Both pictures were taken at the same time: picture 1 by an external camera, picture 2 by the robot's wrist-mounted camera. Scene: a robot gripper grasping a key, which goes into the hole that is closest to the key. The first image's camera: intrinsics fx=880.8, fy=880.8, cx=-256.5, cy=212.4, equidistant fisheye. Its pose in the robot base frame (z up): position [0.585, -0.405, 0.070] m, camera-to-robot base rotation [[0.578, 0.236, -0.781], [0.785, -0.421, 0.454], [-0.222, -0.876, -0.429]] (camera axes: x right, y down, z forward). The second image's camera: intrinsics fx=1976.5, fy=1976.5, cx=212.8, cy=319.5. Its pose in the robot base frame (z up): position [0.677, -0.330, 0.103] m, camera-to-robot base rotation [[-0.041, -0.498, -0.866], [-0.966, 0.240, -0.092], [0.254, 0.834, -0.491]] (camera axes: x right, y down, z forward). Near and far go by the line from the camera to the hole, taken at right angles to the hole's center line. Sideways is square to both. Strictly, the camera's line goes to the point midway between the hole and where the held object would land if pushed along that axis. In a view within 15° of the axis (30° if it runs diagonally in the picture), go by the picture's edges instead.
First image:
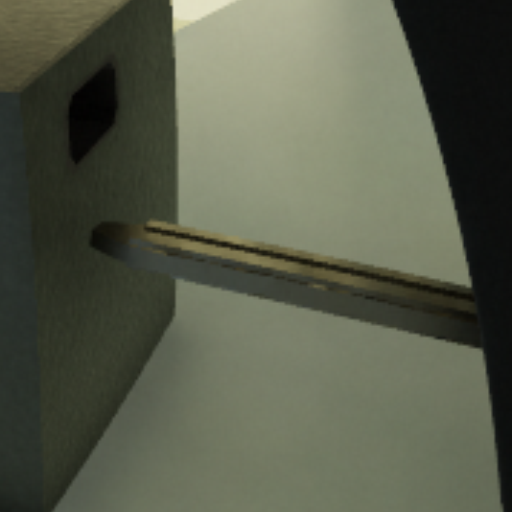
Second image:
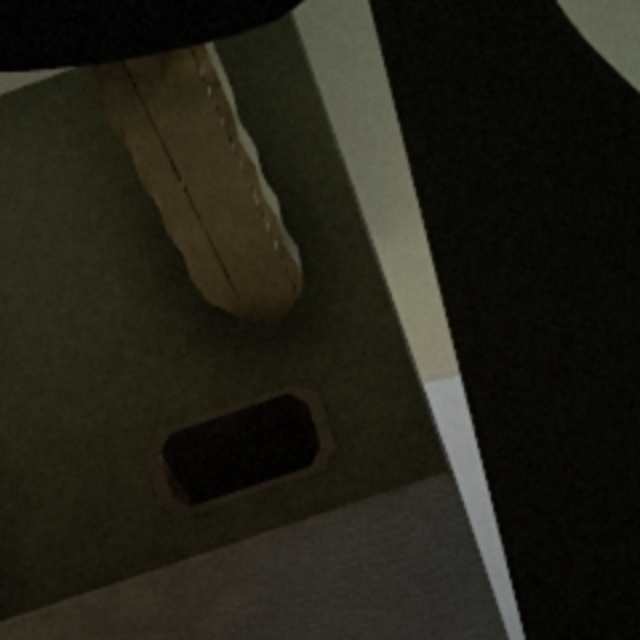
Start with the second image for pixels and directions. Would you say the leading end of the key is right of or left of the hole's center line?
right
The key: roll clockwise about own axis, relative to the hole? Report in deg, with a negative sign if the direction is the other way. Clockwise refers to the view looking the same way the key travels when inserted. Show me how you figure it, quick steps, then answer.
Across its leading end, its midline runs from (238, 315) to (295, 308)
Matched to the hole, that would run from (239, 321) to (294, 302)
So it's rolled about 14° clockwise
Final answer: +14
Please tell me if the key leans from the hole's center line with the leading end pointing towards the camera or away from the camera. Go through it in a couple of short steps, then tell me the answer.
If it were straight, the key would be seen about 29° from end-on
It's seen about 31° from end-on
Its tail end leans 31 - 29 = 2° away from the camera, so its leading end points towards the camera
Final answer: towards
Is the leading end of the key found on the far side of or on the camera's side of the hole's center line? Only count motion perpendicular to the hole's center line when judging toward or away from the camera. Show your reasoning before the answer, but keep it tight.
The second image: leading end at (266, 311), hole at (239, 449)
The first image: leading end at (96, 233), hole at (94, 110)
Let g be the gap along the axis, d the offset away from the second image's camera, and s the offset to the right in the second image
s ≈ 6.6 mm
In the second image it looks 8.1 mm out along the axis: 0.44 g + 0.9 d - 0.05 s = 8.1
In the first image it looks 1.3 mm out along the axis: 0.93 g + 0.19 d - 0.3 s = 1.3
Solving: g = 1.8 mm, d = 8.5 mm
Final answer: far side
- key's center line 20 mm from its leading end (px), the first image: (314, 280)
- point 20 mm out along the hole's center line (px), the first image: (313, 136)
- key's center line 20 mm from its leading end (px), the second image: (201, 171)
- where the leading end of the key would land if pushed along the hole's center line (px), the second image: (271, 321)
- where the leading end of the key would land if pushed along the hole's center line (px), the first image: (78, 230)
